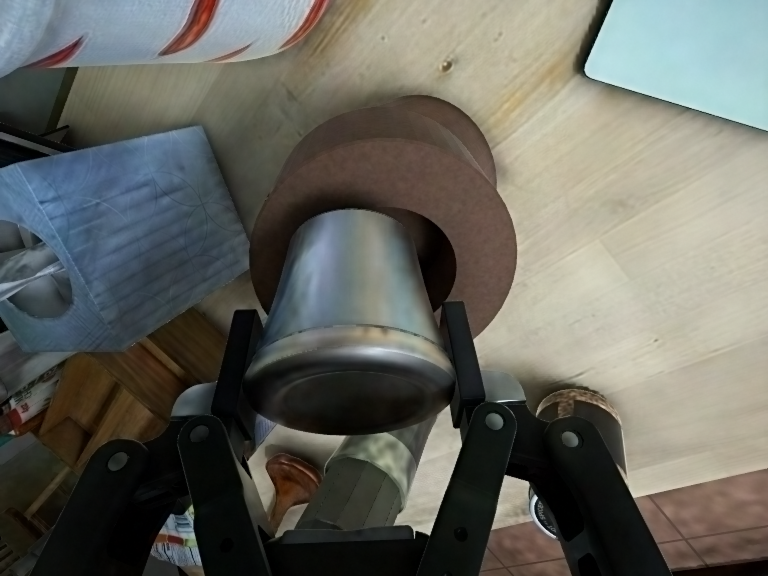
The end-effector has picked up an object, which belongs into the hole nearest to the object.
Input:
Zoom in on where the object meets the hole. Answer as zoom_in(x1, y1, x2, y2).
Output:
zoom_in(110, 70, 550, 510)
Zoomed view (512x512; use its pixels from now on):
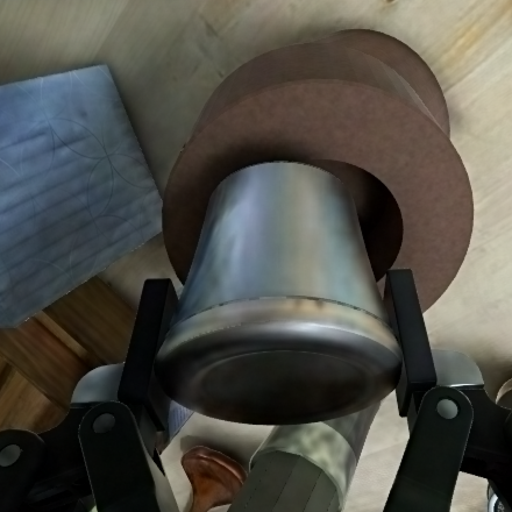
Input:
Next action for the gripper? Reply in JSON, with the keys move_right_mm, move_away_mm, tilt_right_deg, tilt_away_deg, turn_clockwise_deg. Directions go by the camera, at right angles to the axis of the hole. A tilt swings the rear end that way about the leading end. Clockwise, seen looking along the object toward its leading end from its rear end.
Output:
{"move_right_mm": 12.8, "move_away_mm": 16.7, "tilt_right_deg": 0, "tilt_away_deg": -21, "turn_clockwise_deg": 0}
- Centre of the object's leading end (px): (282, 213)
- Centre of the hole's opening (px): (319, 237)
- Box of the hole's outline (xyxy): [234, 159, 403, 303]
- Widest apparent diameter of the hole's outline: 168 px
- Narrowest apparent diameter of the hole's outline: 143 px
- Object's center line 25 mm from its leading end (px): (282, 276)
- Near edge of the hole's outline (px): (319, 158)
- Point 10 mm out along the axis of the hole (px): (320, 252)
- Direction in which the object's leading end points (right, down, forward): [-0.04, -0.80, 0.60]
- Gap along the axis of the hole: 12.2 mm
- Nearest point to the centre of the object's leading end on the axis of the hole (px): (320, 255)
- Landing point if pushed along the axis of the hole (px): (283, 197)
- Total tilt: 21°
